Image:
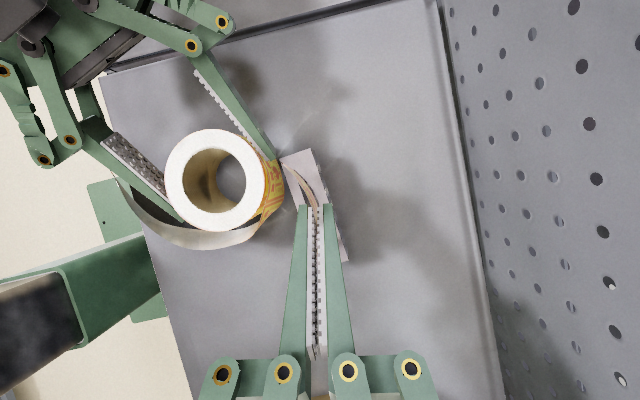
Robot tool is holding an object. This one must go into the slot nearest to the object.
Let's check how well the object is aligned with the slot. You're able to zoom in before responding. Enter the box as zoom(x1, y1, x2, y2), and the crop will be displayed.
zoom(230, 120, 390, 280)
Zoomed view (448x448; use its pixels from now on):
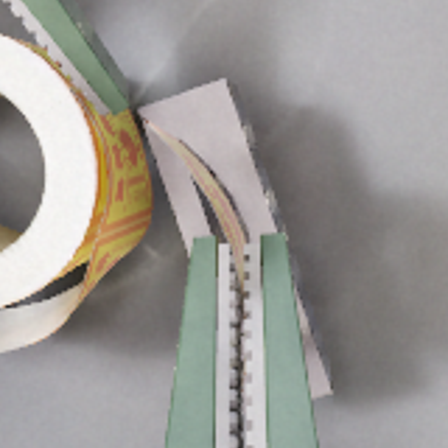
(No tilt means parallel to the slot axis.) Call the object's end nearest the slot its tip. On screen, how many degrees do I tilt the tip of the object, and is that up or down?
5°, up
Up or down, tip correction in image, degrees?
Up 5°
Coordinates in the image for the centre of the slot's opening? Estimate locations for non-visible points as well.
[230, 234]
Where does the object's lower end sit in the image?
[228, 238]
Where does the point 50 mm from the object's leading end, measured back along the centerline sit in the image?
[211, 253]
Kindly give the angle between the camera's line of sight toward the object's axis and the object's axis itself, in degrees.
4°
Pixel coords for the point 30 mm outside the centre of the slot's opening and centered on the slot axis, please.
[218, 252]
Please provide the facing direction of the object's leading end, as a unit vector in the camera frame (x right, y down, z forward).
[0.03, -0.03, 1.00]
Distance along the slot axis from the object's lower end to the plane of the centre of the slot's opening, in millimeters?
Can't tell exactly when looking along the axis: roughly 1 to 22 mm. A side view would help.
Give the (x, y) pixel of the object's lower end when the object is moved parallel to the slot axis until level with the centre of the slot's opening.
[232, 231]
